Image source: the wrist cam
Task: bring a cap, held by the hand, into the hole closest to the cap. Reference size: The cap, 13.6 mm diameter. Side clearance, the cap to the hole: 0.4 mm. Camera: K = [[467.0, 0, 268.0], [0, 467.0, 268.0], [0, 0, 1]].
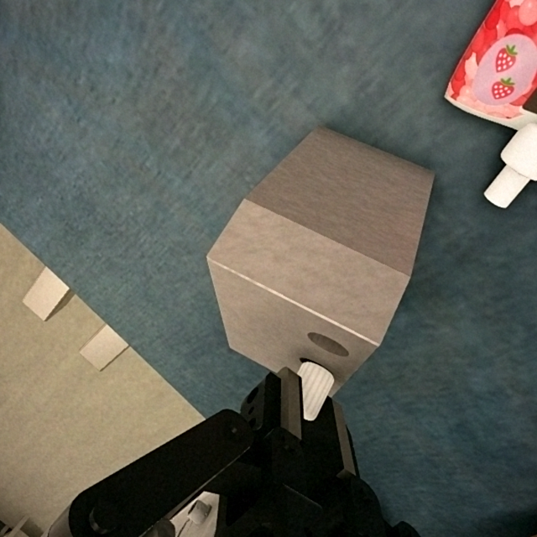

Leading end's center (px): [319, 369]
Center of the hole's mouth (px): [316, 367]
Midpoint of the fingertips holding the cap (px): [296, 411]
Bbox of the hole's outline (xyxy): [299, 357, 333, 376]
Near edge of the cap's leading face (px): [321, 365]
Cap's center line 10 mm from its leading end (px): [307, 392]
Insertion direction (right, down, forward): [0.47, -0.81, 0.36]
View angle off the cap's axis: 74.7°
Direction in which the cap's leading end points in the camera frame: [0.49, -0.78, 0.39]
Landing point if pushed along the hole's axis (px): [319, 368]
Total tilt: 2.3°
